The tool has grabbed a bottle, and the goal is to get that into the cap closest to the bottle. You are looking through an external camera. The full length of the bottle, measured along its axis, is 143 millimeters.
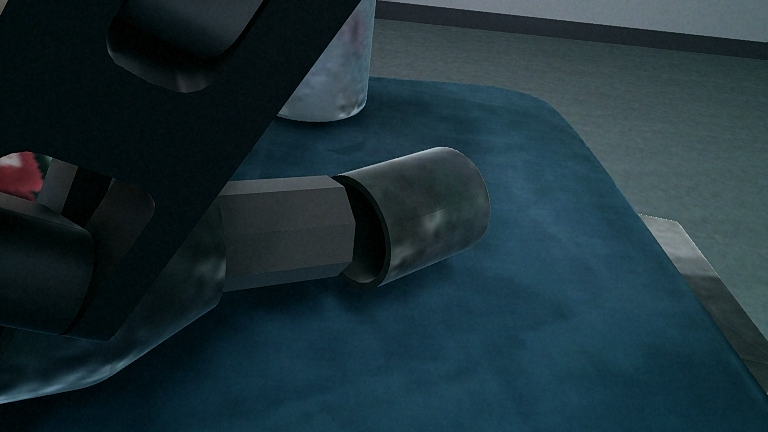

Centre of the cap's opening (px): [351, 233]
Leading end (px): [332, 225]
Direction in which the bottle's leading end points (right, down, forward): [0.86, -0.08, 0.50]
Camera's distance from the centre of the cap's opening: 16.7 cm
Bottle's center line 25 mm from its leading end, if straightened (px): [233, 258]
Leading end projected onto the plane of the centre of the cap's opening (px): [351, 219]

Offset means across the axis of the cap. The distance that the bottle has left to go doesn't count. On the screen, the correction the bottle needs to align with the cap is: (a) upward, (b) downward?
(b) downward

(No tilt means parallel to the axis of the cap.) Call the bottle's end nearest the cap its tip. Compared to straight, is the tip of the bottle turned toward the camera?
Yes

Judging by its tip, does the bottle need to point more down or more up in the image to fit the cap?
up

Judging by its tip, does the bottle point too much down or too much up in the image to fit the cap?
down

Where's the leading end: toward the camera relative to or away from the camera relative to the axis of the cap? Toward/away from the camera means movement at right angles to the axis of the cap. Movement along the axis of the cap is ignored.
Toward
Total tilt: 13 degrees
